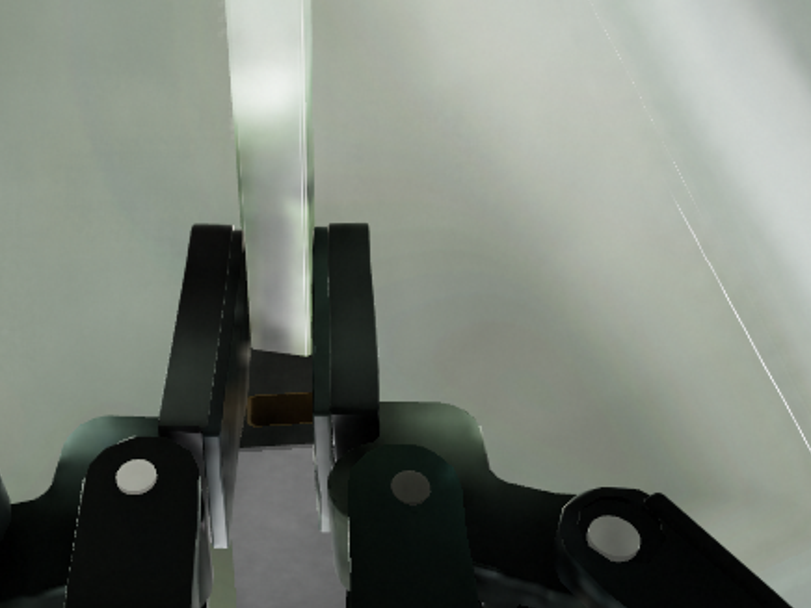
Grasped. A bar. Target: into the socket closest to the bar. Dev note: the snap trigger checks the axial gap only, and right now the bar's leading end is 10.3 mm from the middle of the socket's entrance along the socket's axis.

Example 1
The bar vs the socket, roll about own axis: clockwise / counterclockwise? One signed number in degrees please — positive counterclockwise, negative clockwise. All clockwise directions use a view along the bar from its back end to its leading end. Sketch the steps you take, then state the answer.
Across its leading end, its midline runs from (251, 337) to (315, 346)
Matched to the socket, that would run from (250, 343) to (315, 339)
So it's rolled about 15° clockwise
=> -15
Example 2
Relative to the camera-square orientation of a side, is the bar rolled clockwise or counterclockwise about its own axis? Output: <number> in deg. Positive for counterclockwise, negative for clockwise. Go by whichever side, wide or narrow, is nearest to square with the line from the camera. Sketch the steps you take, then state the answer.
Across its leading end, its midline runs from (251, 337) to (315, 346)
Square to the camera, that would run from (250, 343) to (315, 340)
So it's rolled about 13° clockwise
=> -13
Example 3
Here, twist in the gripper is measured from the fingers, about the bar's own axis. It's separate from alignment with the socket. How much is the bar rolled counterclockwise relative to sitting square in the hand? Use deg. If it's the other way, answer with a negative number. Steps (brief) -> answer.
Across its leading end, its midline runs from (251, 337) to (315, 346)
Square in the fingers, that would run from (250, 342) to (315, 341)
So it's rolled about 11° clockwise
=> -11
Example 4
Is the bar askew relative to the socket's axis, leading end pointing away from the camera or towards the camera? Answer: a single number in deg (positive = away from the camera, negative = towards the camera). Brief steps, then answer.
Leading end at (283, 341)
50 mm back along its center line: (270, 41)
If it were straight, that would be at (267, 8)
The difference has a component of 27.1 px towards the camera
At about 3.04 px/mm, that's 27.1 / 3.04 = 8.9 mm
Its back end leans asin(8.9 / 50) = 10° that way, so its leading end points away from the camera
=> +10
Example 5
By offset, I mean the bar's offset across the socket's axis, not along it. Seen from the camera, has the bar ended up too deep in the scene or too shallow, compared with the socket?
Too deep
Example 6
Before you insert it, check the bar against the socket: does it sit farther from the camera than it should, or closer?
Farther
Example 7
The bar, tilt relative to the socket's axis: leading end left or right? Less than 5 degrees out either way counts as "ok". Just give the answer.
ok
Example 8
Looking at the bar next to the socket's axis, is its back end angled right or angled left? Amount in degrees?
0 degrees
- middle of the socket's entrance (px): (287, 408)
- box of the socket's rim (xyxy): [249, 392, 326, 425]
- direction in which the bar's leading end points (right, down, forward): [0.05, 0.77, 0.63]
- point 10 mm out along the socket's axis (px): (284, 352)
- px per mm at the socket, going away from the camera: 4.4
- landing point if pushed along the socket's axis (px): (285, 399)
